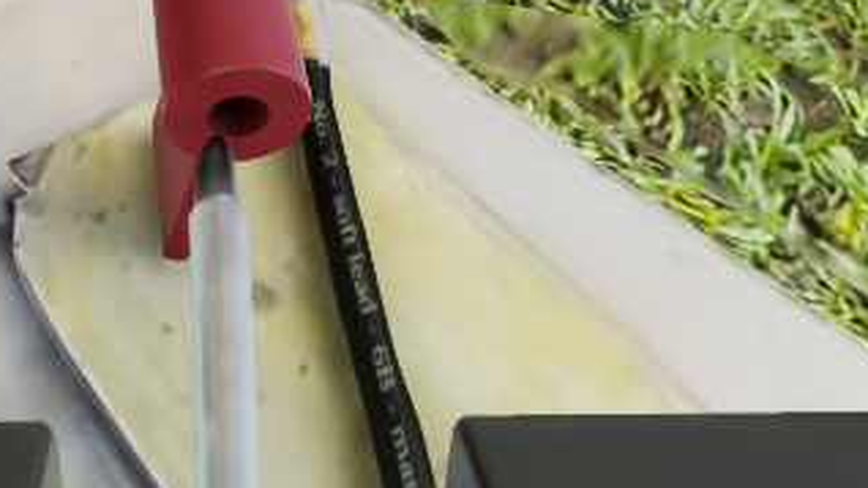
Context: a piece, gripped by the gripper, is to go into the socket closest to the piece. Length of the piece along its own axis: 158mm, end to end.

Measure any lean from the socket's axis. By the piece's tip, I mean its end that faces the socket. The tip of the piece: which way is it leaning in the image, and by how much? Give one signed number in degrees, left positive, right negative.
-4°
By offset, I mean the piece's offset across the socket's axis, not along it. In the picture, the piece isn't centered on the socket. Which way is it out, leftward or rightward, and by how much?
Leftward, 4.7 mm
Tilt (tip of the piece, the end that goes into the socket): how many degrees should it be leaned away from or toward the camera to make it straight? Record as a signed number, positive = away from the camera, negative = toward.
-18°
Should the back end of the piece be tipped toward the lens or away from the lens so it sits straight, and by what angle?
Away from the lens, 18°
